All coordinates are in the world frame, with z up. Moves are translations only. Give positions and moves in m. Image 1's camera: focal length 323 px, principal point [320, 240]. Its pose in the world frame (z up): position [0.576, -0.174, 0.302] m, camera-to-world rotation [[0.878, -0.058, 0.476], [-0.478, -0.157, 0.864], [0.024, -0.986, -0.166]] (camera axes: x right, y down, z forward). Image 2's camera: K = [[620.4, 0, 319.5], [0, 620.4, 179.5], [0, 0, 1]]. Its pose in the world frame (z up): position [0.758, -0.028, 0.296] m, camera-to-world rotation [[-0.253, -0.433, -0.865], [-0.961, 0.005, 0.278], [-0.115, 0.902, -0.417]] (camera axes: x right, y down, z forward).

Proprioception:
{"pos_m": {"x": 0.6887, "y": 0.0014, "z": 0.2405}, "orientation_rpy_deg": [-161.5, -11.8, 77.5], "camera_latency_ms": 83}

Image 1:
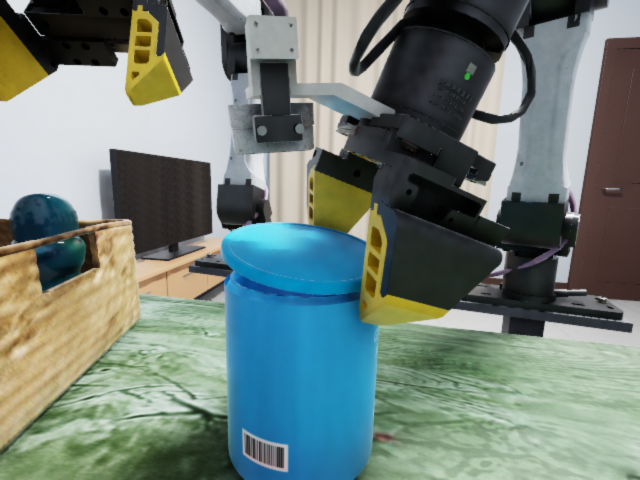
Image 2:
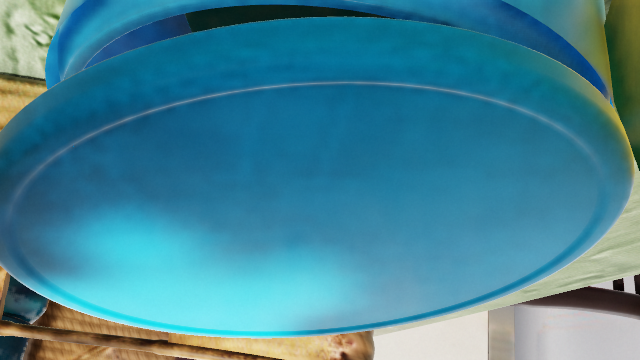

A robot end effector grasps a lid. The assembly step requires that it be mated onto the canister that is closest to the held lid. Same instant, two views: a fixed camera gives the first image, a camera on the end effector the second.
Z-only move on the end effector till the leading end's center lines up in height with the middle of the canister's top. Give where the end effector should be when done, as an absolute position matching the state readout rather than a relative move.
{"x": 0.6887, "y": 0.0014, "z": 0.2289}
